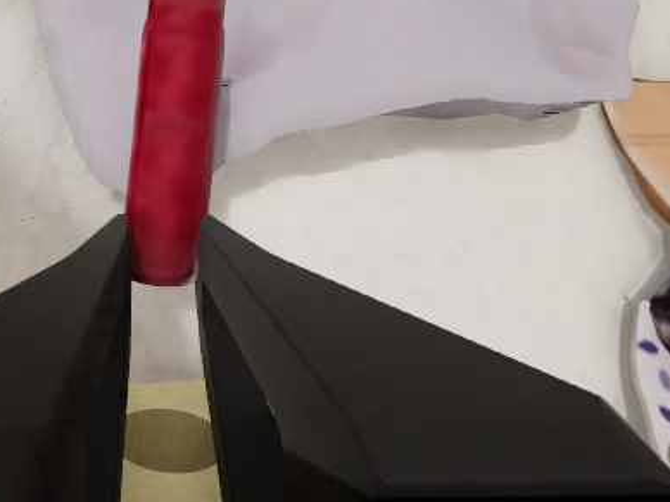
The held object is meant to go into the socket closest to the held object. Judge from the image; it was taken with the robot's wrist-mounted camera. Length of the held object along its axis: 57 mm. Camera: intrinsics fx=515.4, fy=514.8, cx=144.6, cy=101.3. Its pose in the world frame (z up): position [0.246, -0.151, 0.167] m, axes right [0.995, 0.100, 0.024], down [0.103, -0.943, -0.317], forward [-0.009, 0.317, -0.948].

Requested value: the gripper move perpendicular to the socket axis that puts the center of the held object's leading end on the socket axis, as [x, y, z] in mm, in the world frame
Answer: [4.8, -0.6, 2.0]
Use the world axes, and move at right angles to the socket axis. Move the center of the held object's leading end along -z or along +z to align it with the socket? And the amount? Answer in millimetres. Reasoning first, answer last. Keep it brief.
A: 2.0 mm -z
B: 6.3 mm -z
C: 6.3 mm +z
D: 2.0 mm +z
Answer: Move right ≈ 4.9 mm, along [1.00, -0.02, 0.07]
Move farther from the camera ≈ -1.7 mm, along [0.08, 0.28, -0.96]
z: 4.9 × 0.07 + -1.7 × -0.96 = 2.0 mm
=> D
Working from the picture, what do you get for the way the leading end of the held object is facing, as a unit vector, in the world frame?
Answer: [0.01, -0.94, -0.33]
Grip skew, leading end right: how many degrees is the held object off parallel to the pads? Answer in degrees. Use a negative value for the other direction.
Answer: -6
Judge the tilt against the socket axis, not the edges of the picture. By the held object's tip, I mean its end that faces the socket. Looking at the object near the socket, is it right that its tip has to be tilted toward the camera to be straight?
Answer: Yes
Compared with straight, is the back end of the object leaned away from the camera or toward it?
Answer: Toward the camera
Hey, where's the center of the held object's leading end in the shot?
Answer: (159, 275)
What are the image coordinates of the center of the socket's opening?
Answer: (168, 437)
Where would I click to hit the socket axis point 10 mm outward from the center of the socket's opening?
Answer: (174, 384)
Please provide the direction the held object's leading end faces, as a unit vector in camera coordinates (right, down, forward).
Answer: [-0.10, 1.00, 0.02]
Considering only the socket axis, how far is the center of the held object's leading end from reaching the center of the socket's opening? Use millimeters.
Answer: 29.8 mm
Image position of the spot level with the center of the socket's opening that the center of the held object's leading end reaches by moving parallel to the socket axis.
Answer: (144, 428)
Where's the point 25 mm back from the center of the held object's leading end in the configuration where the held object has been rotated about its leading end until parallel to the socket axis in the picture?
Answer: (172, 149)
